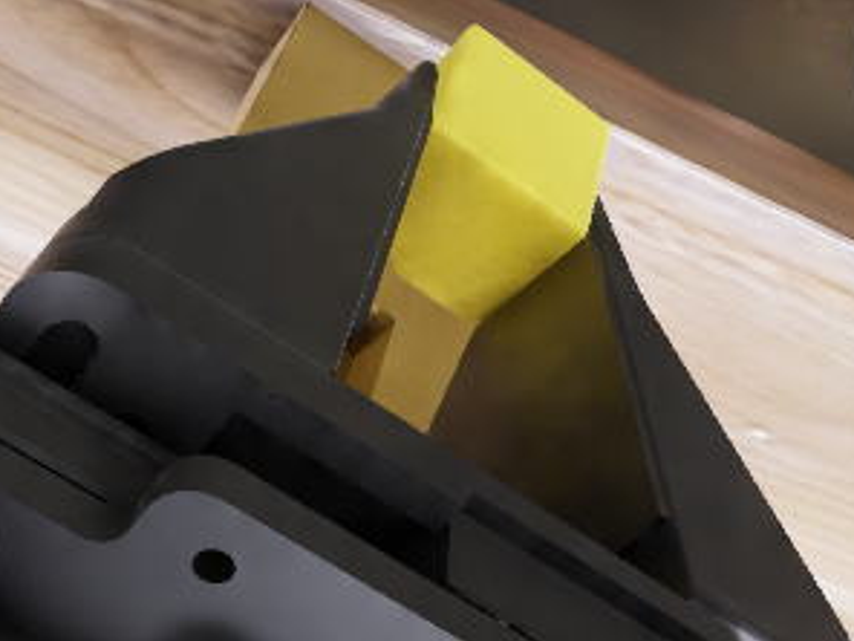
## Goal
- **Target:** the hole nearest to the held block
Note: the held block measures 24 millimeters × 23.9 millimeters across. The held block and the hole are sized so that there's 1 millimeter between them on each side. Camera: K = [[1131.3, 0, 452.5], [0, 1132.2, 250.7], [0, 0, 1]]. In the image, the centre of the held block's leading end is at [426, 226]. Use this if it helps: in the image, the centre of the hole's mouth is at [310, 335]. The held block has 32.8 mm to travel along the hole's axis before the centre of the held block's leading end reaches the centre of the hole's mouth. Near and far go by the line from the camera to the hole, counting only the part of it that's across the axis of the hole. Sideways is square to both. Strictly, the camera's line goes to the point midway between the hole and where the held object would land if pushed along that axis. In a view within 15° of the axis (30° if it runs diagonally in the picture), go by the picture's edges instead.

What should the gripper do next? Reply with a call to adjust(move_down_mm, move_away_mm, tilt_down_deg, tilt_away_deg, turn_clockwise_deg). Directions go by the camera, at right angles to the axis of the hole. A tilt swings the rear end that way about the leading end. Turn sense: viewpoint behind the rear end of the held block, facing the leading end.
adjust(-0.6, -0.5, 0, -1, -3)

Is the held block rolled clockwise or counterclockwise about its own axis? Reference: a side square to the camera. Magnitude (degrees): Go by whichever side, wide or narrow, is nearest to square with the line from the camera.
Counterclockwise, 16°
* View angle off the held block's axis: 50°
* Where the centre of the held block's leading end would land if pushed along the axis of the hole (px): [314, 336]
